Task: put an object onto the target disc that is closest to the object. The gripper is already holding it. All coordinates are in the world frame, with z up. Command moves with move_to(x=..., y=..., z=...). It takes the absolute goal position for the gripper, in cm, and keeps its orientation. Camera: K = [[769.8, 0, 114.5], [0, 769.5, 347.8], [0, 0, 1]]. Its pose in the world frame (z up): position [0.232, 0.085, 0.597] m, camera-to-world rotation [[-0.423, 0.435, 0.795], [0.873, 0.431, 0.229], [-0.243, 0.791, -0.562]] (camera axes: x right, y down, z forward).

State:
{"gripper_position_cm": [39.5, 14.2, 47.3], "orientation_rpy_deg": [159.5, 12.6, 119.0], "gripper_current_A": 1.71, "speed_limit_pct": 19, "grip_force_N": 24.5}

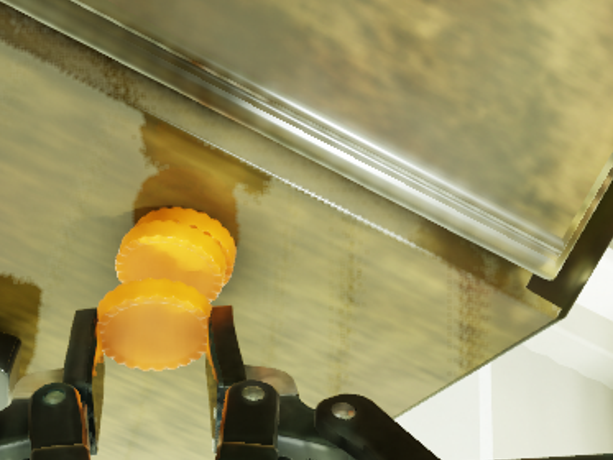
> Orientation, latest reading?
[159.5, 12.6, 119.0]

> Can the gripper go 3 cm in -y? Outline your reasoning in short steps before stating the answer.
Now at [39.5, 14.2, 47.3]
Move by [0.0, -3.0, 0.0]
x: 39.5 + 0.0 = 39.5
y: 14.2 - 3.0 = 11.2
z: 47.3 + 0.0 = 47.3
Final answer: move_to(x=39.5, y=11.2, z=47.3)

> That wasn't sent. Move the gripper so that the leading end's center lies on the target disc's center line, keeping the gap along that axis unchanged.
move_to(x=39.9, y=14.4, z=47.3)
